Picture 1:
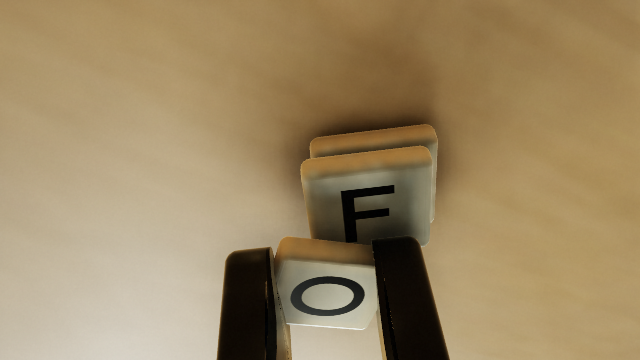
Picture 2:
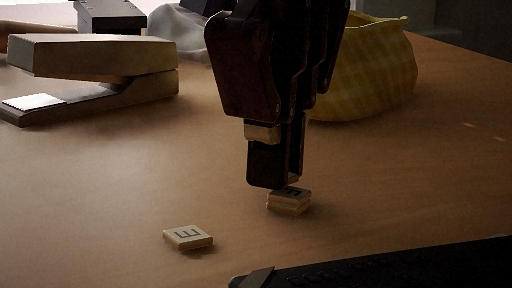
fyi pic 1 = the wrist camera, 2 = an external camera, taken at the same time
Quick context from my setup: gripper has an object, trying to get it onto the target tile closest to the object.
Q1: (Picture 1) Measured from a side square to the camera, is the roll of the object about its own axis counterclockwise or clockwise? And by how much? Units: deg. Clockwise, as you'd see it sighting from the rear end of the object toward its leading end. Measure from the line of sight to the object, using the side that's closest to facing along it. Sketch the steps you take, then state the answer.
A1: Across its leading end, its midline runs from (269, 270) to (380, 281)
Square to the camera, that would run from (268, 280) to (383, 270)
So it's rolled about 18° clockwise
Final answer: Clockwise, 18 degrees
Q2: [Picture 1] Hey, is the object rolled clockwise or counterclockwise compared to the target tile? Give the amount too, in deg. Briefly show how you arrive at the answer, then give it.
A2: Across its leading end, its midline runs from (269, 270) to (380, 281)
Matched to the target tile, that would run from (268, 282) to (383, 269)
So it's rolled about 20° clockwise
Final answer: Clockwise, 20 degrees
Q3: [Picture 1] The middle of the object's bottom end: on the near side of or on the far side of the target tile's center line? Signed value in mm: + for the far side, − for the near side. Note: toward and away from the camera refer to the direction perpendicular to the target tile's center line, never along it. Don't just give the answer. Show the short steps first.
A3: Picture 1: leading end at (326, 275), target tile at (370, 215)
Picture 2: leading end at (275, 181), target tile at (289, 191)
Let g be the gap along the axis, d the offset away from picture 1's camera, and s the offset to the right in picture 1
s ≈ -8.0 mm
In picture 1 it looks 8.4 mm out along the axis: 0.72 g + 0.69 d + 0.05 s = 8.4
In picture 2 it looks -8.1 mm across the axis (right is positive): -0.94 d - 0.35 s = -8.1
Solving: g = 1.1 mm, d = 11.6 mm
Final answer: 11.6
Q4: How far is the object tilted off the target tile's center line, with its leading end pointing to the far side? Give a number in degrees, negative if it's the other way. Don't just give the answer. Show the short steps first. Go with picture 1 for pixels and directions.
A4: If it were straight, the object would be seen about 51° from end-on
It's seen about 54° from end-on
Its rear end leans 54 - 51 = 3° to the far side, so its leading end points to the near side
Final answer: -3
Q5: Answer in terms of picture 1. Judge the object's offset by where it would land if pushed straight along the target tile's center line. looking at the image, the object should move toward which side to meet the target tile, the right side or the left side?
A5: the right side
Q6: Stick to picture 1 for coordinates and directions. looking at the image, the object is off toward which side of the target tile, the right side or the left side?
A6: the left side
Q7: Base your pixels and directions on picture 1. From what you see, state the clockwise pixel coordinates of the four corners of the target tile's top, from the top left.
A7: (299, 175), (435, 159), (431, 249), (314, 262)
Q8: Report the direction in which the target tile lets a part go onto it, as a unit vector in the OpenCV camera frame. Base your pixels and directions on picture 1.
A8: [-0.07, -0.66, 0.75]
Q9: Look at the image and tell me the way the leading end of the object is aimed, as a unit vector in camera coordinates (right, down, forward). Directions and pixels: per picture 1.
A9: [-0.06, -0.70, 0.72]
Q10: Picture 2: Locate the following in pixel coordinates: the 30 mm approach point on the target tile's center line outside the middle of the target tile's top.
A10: (293, 138)
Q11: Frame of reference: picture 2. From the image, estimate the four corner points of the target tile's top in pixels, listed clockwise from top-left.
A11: (266, 193), (280, 183), (312, 189), (299, 200)
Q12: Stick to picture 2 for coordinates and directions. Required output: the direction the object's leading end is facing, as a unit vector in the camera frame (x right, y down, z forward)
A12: [-0.02, 0.96, 0.28]
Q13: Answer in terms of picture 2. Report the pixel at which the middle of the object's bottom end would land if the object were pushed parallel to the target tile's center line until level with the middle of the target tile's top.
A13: (275, 183)
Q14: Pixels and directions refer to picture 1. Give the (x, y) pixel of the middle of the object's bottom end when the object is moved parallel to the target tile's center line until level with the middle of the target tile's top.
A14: (325, 271)
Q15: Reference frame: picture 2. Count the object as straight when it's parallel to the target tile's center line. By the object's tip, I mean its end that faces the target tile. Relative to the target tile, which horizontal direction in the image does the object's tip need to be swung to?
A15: Left
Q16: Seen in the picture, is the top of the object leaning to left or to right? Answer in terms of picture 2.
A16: left
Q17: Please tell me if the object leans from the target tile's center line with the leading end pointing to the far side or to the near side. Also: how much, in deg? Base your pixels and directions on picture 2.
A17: Near side, 1 degree
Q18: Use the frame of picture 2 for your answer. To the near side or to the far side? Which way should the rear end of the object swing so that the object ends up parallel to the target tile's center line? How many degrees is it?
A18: Near side, 1 degree
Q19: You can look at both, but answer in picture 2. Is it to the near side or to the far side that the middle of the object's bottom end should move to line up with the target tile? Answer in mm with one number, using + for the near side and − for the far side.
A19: 11.7
